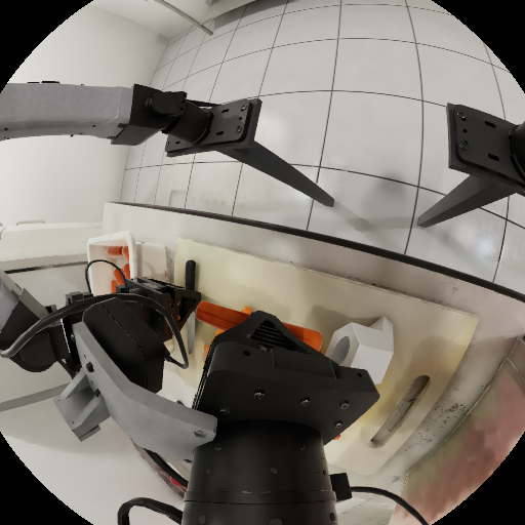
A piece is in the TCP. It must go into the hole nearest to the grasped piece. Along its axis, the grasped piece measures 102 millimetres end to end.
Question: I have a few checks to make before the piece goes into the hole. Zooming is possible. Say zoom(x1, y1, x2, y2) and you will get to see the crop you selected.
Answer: zoom(150, 220, 370, 440)
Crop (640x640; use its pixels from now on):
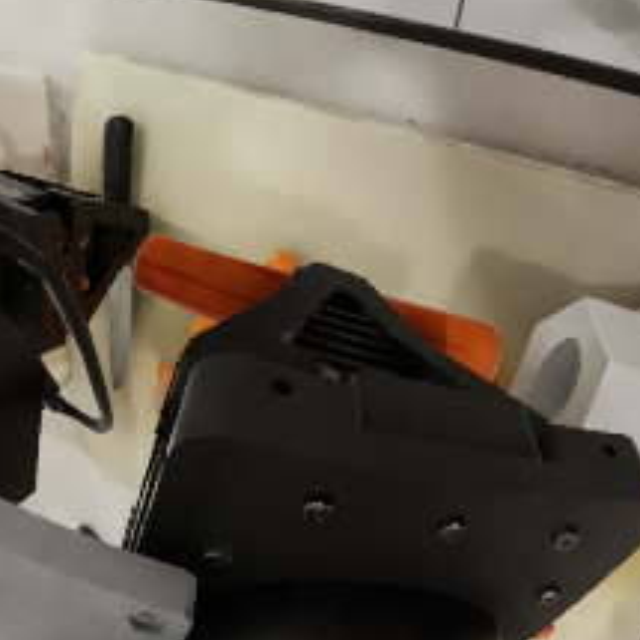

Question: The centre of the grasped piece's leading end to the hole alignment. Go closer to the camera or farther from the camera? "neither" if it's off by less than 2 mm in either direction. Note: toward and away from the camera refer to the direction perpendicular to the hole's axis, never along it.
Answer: closer

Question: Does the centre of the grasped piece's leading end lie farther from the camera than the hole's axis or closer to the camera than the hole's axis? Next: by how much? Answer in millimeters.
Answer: 12.5 mm farther
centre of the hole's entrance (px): (551, 385)
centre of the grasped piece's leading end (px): (484, 369)
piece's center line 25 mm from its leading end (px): (405, 348)

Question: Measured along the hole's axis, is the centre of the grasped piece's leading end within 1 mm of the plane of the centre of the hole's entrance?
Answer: no
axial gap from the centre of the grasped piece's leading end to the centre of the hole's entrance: 16.0 mm
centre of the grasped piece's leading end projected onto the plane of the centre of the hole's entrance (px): (530, 381)
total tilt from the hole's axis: 1 degree
